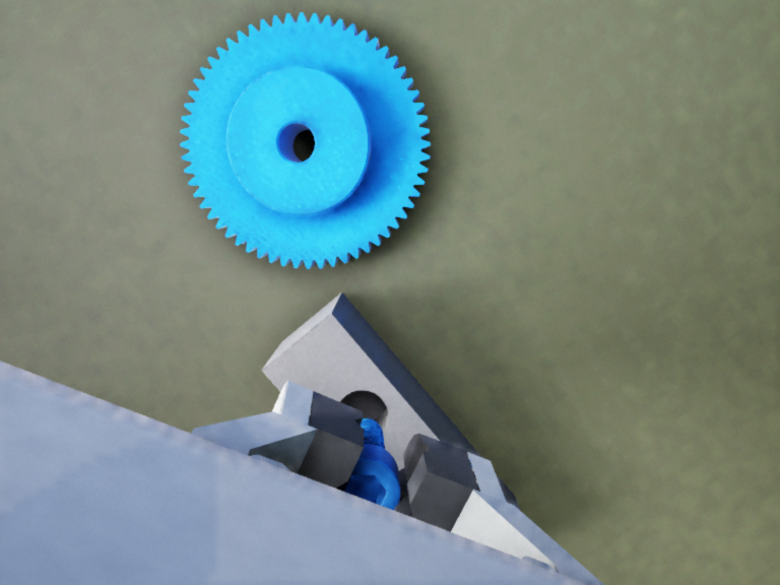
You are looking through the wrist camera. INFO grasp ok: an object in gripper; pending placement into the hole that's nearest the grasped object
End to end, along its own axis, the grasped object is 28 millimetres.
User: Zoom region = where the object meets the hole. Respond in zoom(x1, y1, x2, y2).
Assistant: zoom(260, 320, 440, 500)
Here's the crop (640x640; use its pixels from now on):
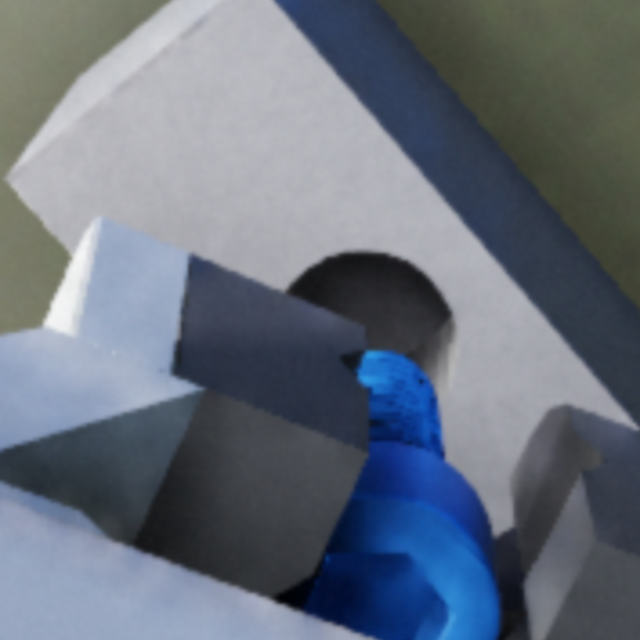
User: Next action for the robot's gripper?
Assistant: Tilt the object's rear end 3° to the left, pivoting on its leading end. Shift the object 2.1 mm away from the viewer. Then push it straight in.
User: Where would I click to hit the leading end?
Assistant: x=372, y=410
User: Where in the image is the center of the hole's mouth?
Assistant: x=364, y=346
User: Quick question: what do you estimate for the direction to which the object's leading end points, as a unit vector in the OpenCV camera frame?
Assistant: [-0.04, -0.17, 0.98]
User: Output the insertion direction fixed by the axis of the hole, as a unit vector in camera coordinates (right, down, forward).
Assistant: [0.01, -0.15, 0.99]
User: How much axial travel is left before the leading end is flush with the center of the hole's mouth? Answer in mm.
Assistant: 17.4 mm
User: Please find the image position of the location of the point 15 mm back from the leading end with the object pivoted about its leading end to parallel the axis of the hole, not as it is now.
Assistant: x=358, y=508
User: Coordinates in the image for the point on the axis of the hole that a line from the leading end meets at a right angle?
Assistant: x=349, y=441
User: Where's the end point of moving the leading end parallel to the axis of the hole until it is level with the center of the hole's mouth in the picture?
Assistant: x=384, y=318
